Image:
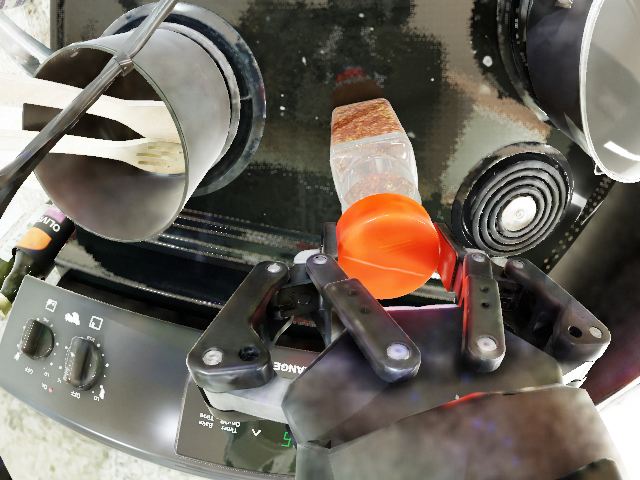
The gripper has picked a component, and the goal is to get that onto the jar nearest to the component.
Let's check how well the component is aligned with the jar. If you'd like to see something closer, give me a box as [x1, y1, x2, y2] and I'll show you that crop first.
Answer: [310, 170, 460, 320]
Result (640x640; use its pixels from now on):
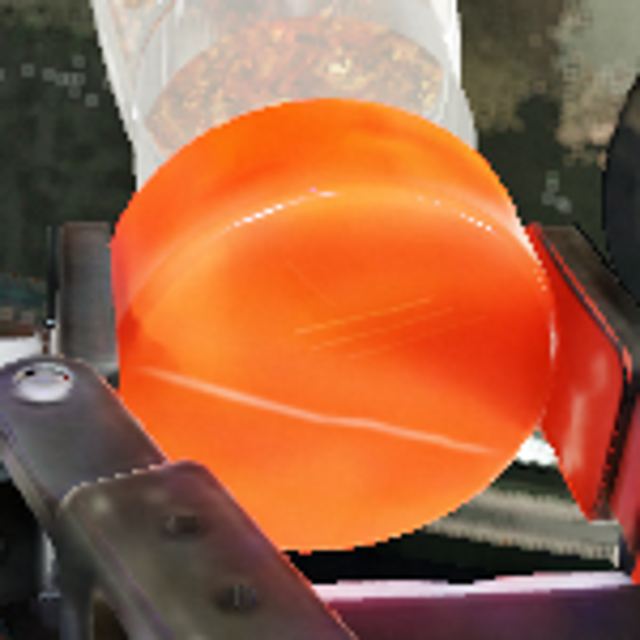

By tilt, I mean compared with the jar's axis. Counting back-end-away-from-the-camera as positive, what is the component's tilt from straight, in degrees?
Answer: -5 degrees

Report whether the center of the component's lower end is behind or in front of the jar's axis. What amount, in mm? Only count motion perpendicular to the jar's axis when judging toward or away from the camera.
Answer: 0 mm
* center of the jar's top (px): (307, 167)
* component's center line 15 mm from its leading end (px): (331, 358)
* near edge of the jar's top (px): (279, 17)
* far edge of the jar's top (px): (329, 295)
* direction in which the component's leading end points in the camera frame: [0.02, -0.58, 0.82]
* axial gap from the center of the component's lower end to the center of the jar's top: 26 mm
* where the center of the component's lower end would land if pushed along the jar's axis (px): (294, 170)
